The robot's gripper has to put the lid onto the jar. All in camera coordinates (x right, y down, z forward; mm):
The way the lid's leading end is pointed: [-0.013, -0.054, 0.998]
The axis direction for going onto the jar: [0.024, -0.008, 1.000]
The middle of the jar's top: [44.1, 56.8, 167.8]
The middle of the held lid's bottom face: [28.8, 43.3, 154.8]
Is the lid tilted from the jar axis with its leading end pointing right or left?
left
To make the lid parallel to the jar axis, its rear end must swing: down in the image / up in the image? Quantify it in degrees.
up, 3 degrees
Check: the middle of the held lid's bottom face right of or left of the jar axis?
left
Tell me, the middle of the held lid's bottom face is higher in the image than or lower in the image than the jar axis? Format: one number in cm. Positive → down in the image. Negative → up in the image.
-1.36
